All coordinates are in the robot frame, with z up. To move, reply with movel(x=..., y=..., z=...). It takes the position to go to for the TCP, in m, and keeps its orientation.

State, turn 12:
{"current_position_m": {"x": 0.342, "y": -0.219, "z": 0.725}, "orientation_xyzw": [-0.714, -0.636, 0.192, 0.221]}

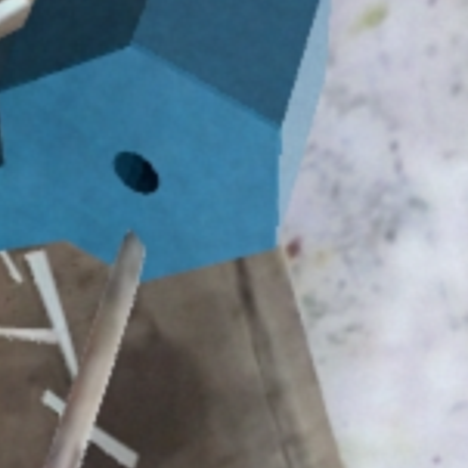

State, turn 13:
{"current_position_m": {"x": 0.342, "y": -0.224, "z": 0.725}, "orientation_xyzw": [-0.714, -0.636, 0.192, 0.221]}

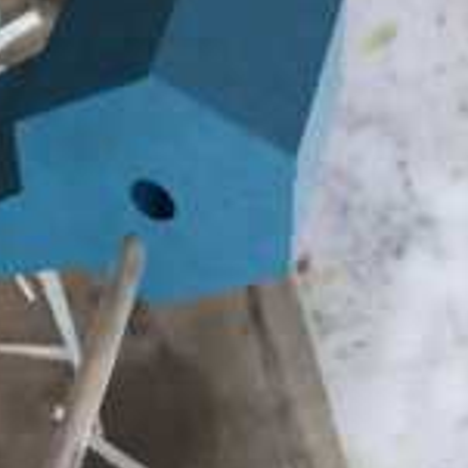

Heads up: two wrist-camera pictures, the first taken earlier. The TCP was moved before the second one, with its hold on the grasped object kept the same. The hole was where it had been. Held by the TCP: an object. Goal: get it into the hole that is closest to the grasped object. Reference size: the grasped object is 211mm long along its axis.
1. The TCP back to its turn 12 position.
movel(x=0.342, y=-0.219, z=0.725)
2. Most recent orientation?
[-0.714, -0.636, 0.192, 0.221]
